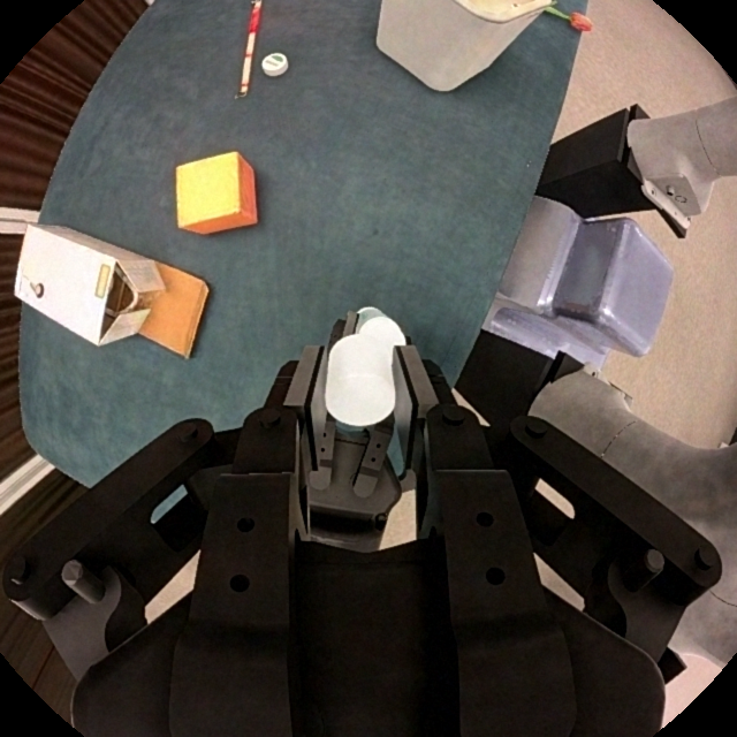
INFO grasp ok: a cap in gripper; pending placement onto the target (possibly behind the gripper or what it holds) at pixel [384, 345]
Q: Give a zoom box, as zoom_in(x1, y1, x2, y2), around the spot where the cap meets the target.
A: zoom_in(290, 270, 440, 420)
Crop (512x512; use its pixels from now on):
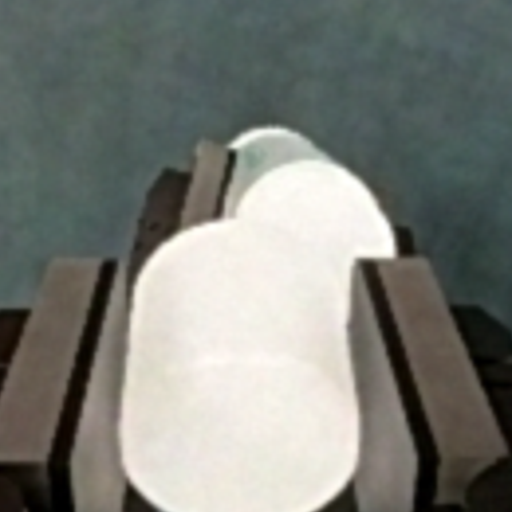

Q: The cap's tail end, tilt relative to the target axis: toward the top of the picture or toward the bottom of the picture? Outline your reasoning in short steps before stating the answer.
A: Leading end at (237, 307)
20 mm back along its center line: (239, 424)
If it were straight, that would be at (249, 359)
The difference has a component of 69.2 px toward the bottom of the picture
At about 9.7 px/mm, that's 69.2 / 9.7 = 7.1 mm
Its tail end leans asin(7.1 / 20) = 21° that way, so its leading end points toward the top of the picture
Answer: down

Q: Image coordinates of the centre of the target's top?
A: (322, 258)

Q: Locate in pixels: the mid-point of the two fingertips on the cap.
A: (239, 376)

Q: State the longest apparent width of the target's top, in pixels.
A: 148 px

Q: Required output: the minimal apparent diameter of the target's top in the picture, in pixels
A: 142 px

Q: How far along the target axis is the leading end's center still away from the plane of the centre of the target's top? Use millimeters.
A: Unclear from nearly end-on: roughly 19 to 35 mm. A side view would help.

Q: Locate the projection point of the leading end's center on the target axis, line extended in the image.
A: (352, 304)

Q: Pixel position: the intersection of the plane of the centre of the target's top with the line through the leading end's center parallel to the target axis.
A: (226, 261)
